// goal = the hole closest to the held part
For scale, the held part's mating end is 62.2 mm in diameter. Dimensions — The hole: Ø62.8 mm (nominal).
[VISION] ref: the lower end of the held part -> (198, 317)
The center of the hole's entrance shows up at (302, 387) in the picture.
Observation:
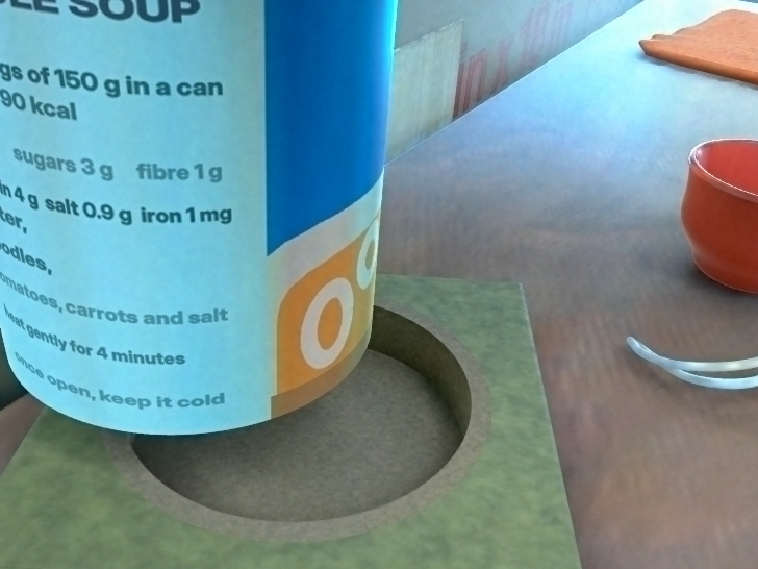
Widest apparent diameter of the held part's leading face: 365 px
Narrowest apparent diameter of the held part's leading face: 199 px
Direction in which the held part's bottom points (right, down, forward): [-0.08, 0.84, 0.53]
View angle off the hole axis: 50 deg
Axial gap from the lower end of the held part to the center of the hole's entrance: 11.9 mm
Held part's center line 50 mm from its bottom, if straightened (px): (171, 31)
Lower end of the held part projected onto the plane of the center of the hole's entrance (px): (203, 369)
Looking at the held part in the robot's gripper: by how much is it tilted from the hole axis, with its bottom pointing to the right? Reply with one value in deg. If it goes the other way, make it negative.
-1
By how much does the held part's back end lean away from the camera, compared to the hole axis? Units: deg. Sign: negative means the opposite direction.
0
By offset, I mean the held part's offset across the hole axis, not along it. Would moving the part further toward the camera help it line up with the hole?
Yes
